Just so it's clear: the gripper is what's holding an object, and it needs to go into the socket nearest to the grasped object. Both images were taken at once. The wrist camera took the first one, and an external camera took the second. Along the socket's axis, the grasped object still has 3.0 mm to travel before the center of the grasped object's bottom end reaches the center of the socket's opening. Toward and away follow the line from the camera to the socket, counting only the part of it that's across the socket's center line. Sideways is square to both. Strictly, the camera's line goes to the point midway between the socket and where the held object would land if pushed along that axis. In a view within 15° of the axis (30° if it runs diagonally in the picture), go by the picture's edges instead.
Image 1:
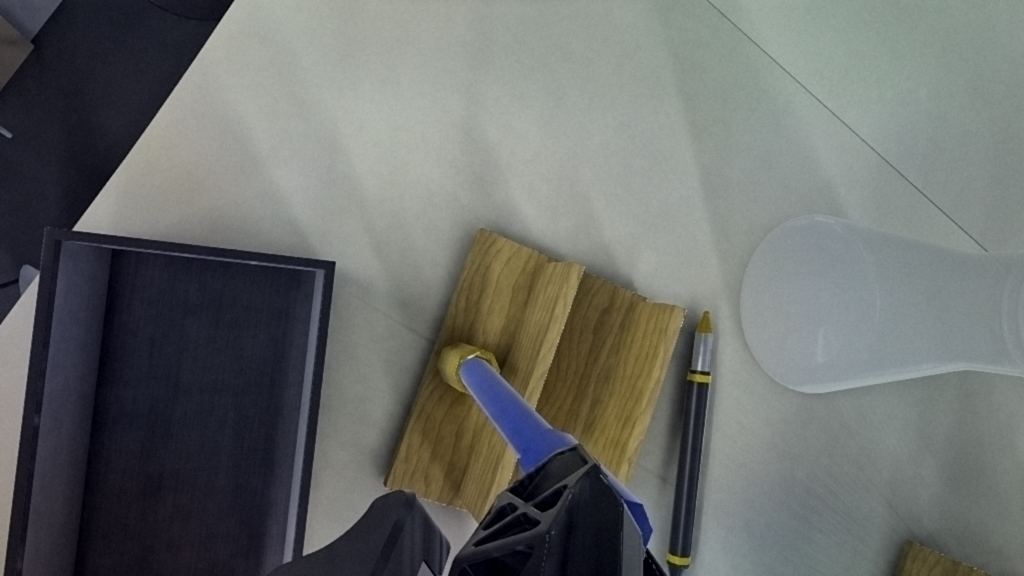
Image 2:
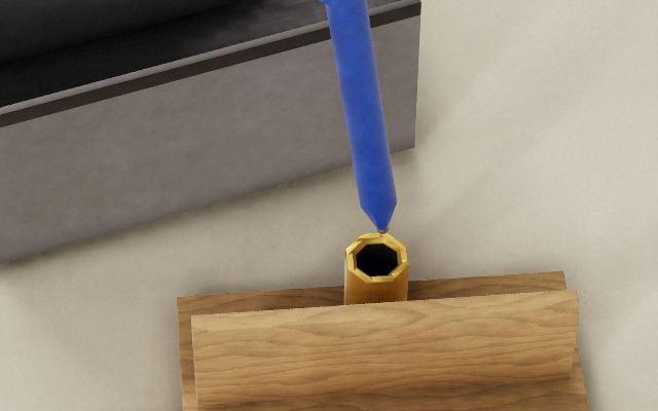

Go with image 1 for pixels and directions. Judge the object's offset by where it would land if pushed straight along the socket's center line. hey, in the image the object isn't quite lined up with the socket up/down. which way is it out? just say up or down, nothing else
up

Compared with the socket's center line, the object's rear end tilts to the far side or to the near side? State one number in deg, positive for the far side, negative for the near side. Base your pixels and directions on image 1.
0

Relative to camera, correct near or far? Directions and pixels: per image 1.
Far

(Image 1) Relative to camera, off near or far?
Near
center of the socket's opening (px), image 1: [477, 372]
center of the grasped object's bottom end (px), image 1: [465, 361]
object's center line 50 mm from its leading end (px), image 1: [498, 399]
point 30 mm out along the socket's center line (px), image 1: [501, 384]
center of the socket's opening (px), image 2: [377, 257]
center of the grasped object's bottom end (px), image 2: [383, 231]
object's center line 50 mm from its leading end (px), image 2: [364, 115]
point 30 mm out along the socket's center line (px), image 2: [379, 190]
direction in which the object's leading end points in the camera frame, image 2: [0.12, 0.61, 0.78]
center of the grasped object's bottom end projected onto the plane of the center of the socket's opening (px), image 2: [383, 238]
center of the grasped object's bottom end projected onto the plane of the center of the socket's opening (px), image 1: [463, 360]

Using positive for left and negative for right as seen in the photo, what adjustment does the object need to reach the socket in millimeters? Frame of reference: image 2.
+1.5 mm
